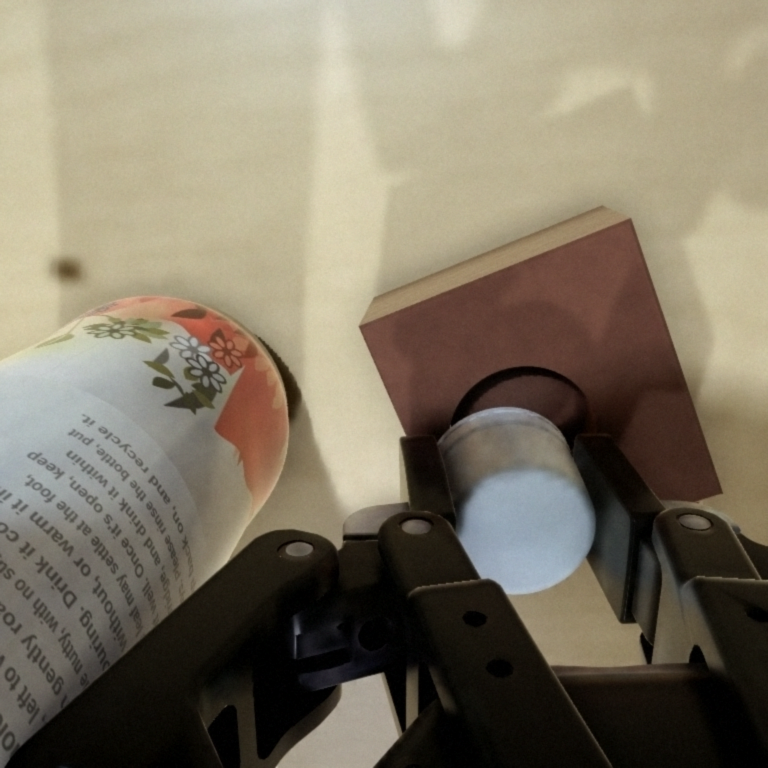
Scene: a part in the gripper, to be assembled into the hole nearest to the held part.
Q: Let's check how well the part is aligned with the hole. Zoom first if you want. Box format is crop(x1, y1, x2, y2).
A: crop(370, 320, 700, 650)
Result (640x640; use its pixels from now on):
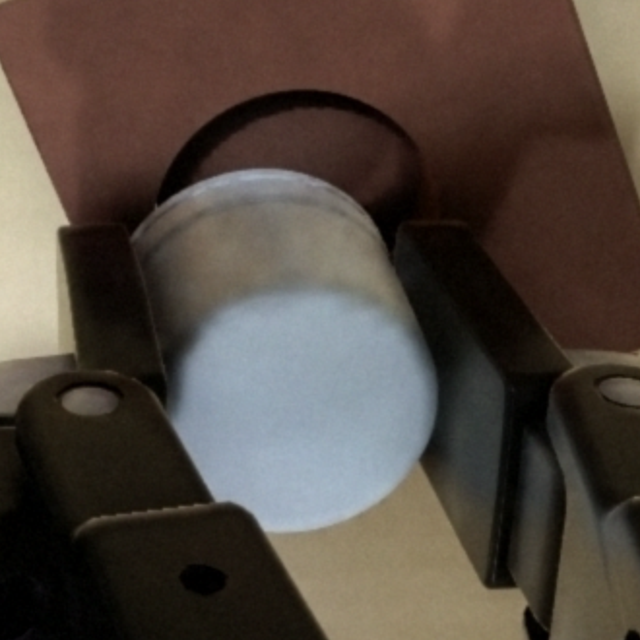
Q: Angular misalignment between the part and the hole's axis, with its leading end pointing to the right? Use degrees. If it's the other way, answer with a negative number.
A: -5.5
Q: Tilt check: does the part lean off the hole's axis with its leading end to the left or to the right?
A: Left
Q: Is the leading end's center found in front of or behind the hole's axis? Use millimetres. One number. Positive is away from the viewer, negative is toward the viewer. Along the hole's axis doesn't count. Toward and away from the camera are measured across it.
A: 4.7
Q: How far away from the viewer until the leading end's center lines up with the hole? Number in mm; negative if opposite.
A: -4.7
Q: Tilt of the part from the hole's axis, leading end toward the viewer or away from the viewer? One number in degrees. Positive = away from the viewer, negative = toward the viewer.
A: -7.2
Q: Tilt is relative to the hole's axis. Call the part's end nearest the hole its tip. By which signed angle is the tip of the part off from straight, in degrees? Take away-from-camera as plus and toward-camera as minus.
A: -7.2°
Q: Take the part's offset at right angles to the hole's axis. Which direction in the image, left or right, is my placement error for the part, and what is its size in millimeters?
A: Left, 6.5 mm
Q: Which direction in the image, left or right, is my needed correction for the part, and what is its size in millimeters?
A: Right, 6.5 mm
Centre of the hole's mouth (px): [295, 223]
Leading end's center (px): [248, 292]
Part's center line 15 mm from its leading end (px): [273, 364]
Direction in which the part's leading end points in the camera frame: [-0.03, -0.39, 0.92]
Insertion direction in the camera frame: [0.09, -0.29, 0.95]
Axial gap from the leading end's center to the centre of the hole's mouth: 6.9 mm
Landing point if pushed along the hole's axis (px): [245, 269]
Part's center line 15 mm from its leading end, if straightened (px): [256, 350]
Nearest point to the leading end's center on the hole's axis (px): [300, 245]
